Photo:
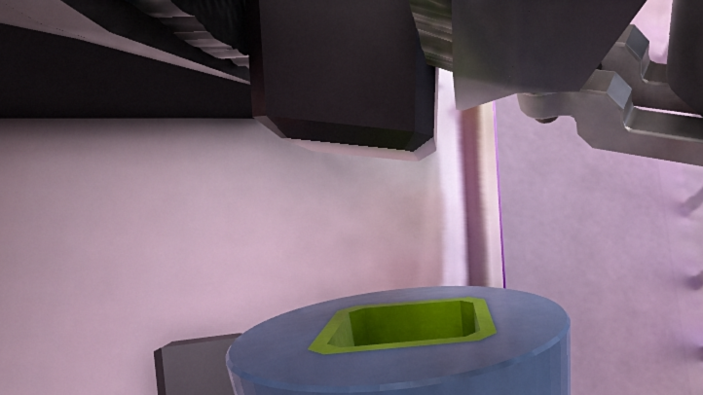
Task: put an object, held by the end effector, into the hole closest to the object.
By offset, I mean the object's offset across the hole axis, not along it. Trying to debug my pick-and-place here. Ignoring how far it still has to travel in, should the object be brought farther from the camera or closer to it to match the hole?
Farther
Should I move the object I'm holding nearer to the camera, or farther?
I should move it farther.
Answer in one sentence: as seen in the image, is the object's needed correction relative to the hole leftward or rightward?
Its needed correction is rightward.
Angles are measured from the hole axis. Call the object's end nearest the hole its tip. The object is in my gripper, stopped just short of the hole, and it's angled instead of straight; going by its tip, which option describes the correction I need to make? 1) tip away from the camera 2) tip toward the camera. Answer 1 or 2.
1
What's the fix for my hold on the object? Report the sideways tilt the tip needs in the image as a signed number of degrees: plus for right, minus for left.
7.8°
